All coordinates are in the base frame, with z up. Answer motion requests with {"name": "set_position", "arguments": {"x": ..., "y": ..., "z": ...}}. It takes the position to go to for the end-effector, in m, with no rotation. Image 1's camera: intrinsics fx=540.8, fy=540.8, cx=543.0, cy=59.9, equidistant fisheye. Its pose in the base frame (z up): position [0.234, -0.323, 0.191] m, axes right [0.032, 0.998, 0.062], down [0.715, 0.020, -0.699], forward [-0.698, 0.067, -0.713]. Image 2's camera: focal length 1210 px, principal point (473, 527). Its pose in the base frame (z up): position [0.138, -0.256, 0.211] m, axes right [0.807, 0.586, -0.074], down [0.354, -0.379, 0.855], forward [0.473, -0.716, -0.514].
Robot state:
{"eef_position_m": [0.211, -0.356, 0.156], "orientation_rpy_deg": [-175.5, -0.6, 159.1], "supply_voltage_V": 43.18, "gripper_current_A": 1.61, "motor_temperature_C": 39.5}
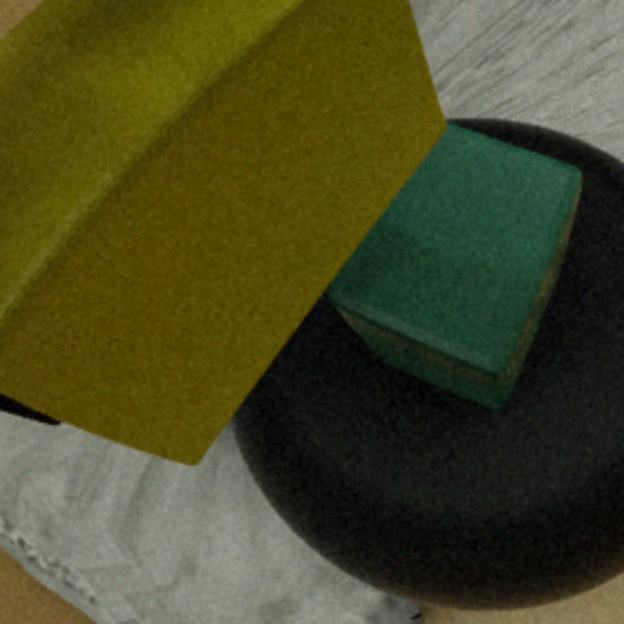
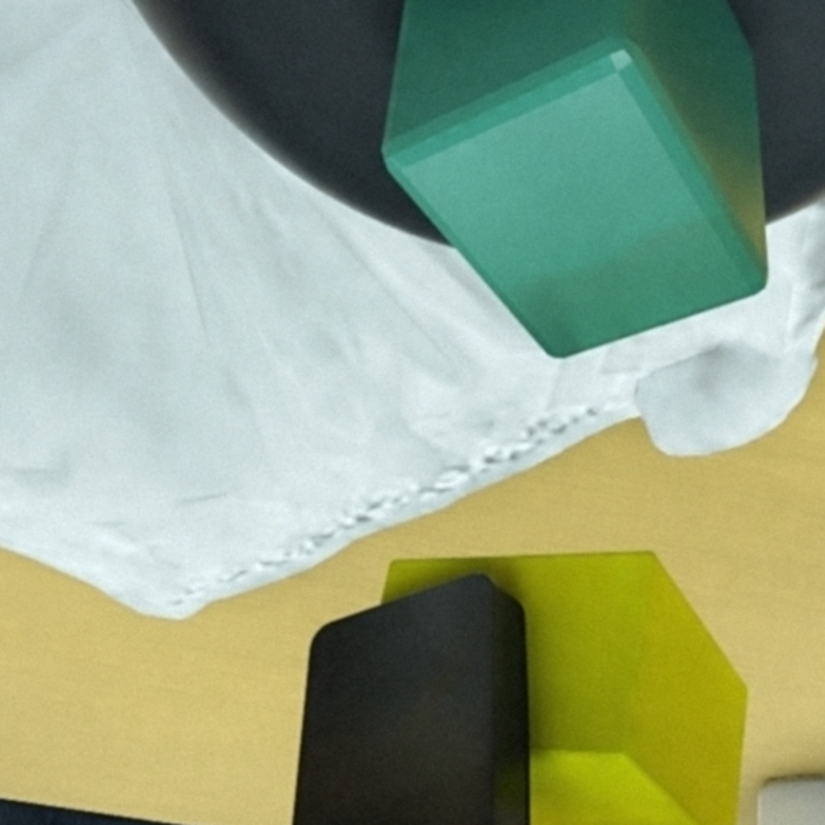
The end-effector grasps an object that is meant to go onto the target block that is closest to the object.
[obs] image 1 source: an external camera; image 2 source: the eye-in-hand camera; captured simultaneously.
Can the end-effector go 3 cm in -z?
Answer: {"name": "set_position", "arguments": {"x": 0.211, "y": -0.356, "z": 0.126}}
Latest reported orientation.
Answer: [-175.5, -0.6, 159.1]
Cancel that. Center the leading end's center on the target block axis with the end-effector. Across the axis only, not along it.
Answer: {"name": "set_position", "arguments": {"x": 0.194, "y": -0.337, "z": 0.156}}
